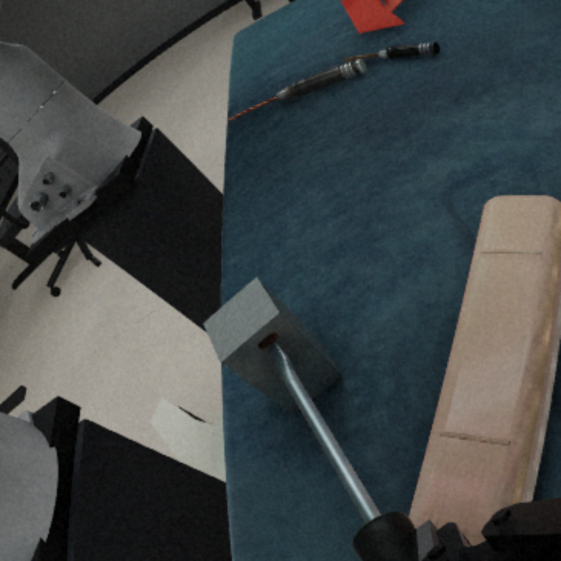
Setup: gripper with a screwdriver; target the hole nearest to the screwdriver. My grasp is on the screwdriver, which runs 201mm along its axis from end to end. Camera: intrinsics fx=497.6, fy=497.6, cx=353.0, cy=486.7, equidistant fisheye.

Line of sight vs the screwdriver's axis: 43°
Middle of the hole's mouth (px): (268, 340)
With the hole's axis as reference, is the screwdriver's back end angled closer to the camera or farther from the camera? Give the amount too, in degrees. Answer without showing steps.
1° closer
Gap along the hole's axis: 2.8 mm
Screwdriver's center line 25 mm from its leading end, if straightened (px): (292, 382)
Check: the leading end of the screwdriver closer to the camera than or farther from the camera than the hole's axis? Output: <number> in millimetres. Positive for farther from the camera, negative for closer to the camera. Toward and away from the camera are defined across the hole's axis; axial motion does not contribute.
2.5
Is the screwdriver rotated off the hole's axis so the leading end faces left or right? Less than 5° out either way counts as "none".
none
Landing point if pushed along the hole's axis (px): (270, 344)
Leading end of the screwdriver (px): (272, 347)
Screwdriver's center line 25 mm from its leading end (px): (292, 381)
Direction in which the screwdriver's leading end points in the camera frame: [-0.45, -0.76, 0.47]
